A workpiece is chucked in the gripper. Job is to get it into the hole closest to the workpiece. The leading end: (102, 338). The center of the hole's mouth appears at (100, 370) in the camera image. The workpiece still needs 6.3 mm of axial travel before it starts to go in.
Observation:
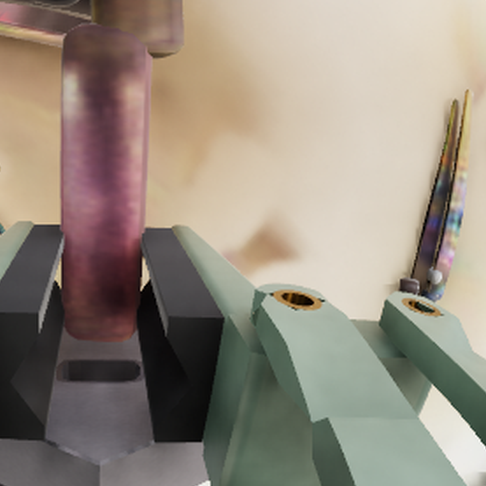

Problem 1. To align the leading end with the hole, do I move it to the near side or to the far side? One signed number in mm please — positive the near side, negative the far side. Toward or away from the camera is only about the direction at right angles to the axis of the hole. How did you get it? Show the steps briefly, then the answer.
Leading end at (102, 338), hole at (100, 370)
Gap along the axis ≈ 6.3 mm
Pushed straight in, it lands at (102, 360)
Its miss has a component of 10.4 px to the far side
Scale that way ≈ 2.11 px/mm
Offset = 10.4 / 2.11 = 4.9 mm
=> +4.9

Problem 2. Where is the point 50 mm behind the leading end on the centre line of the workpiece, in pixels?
(105, 126)

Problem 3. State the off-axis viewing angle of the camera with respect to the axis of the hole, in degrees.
58°

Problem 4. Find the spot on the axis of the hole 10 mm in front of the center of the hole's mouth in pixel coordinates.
(101, 334)

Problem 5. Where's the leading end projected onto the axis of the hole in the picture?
(101, 348)

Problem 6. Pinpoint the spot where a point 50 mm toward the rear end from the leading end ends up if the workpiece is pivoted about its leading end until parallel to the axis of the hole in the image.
(104, 126)

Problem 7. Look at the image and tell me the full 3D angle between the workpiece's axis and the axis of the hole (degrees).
1°
